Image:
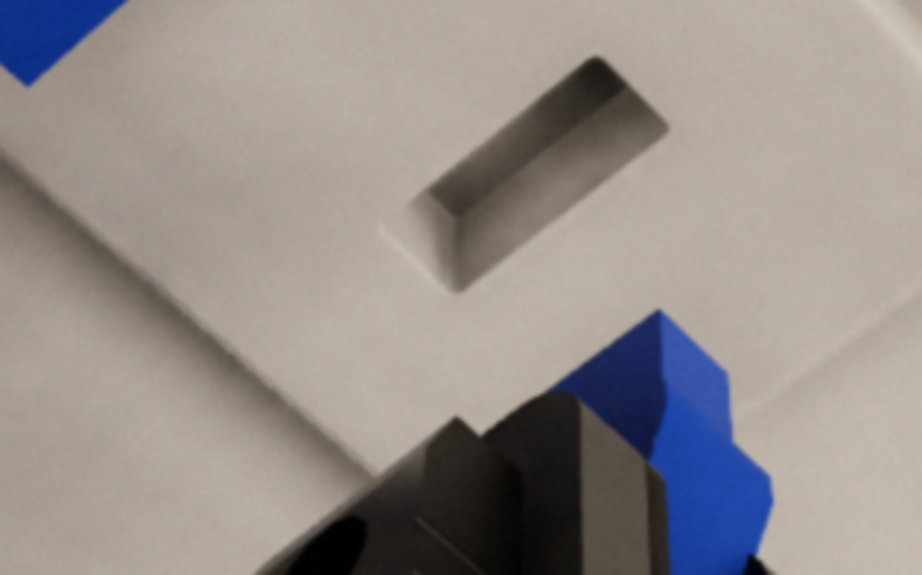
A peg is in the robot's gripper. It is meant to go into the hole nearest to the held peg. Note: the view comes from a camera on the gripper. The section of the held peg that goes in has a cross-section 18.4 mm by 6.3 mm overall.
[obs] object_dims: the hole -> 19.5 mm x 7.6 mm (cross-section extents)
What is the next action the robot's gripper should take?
Move the peg 3.2 mm left and 2.0 mm to the near side. Then slide it straight in.
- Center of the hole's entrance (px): [523, 178]
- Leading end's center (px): [576, 426]
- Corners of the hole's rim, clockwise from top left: [377, 227], [595, 53], [672, 129], [455, 297]
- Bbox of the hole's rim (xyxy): [377, 53, 672, 297]
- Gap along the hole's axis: 25.6 mm
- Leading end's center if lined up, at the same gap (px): [522, 398]
